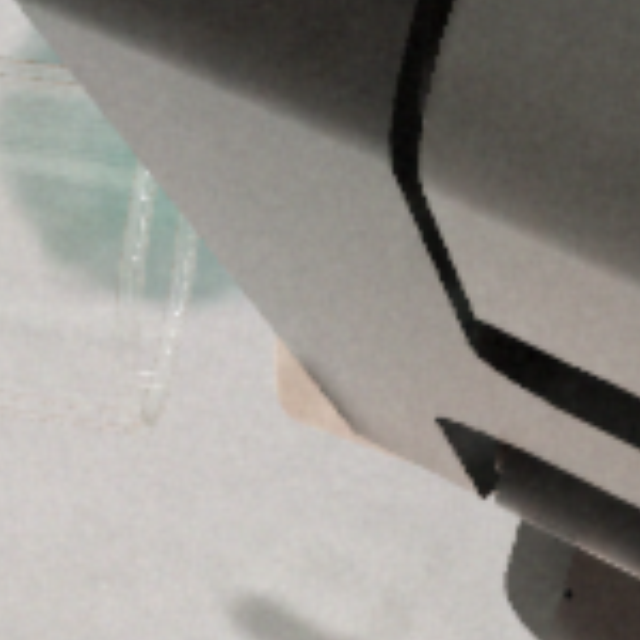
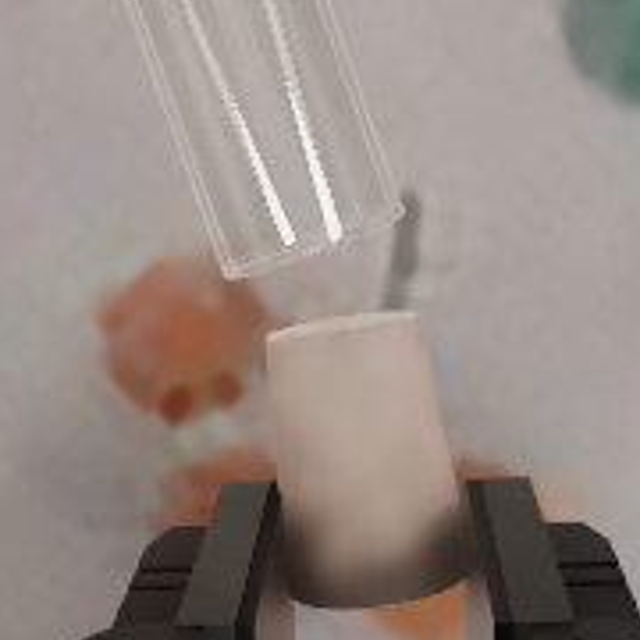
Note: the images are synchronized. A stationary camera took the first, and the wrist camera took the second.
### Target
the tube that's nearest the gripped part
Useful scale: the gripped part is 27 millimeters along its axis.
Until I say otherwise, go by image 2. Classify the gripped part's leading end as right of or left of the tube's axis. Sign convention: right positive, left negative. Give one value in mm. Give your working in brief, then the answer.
Leading end at (341, 323), tube at (315, 246)
Gap along the axis ≈ 8.3 mm
Pushed straight in, it lands at (314, 247)
Its miss has a component of 1.4 px left
Scale that way ≈ 9.82 px/mm
Offset = 1.4 / 9.82 = 0.1 mm
Final answer: -0.1
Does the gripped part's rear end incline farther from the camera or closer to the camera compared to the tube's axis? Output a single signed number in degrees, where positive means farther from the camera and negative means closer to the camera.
-1
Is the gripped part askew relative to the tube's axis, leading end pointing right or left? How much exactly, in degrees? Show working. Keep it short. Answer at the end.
Leading end at (341, 323)
20 mm back along its center line: (370, 515)
If it were straight, that would be at (407, 504)
The difference has a component of 37.4 px left
At about 9.71 px/mm, that's 37.4 / 9.71 = 3.9 mm
Its rear end leans asin(3.9 / 20) = 11° that way, so its leading end points right
Final answer: Right, 11 deg
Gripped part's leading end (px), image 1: (321, 272)
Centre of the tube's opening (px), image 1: (171, 257)
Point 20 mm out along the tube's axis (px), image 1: (540, 306)
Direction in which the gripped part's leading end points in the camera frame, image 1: [-0.91, -0.21, 0.36]
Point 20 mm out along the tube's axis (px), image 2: (381, 428)
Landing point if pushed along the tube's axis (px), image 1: (170, 252)
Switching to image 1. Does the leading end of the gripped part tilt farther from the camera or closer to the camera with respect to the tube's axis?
Farther
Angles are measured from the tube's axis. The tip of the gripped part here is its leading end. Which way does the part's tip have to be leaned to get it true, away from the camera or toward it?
Toward
